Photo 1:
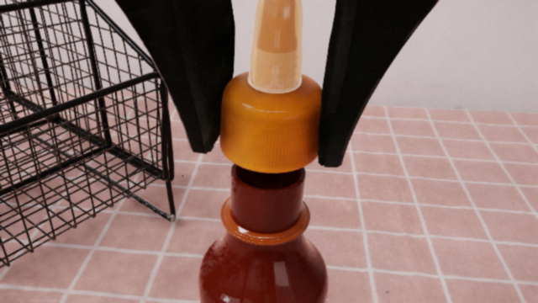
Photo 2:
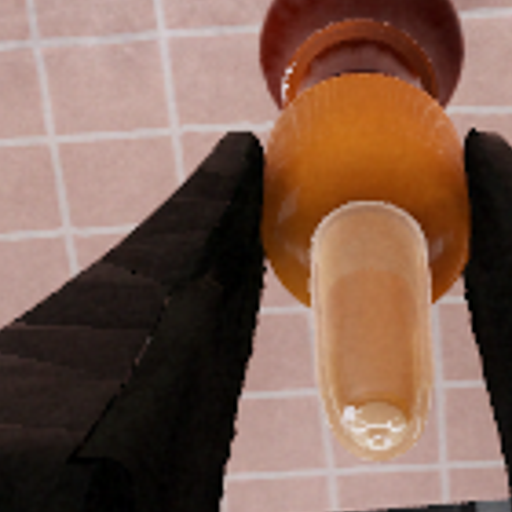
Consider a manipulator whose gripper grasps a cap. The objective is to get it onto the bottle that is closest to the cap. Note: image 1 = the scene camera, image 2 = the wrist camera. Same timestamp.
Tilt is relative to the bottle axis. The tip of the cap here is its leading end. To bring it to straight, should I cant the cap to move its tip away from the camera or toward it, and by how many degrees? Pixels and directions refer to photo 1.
Tip toward the camera, 3°
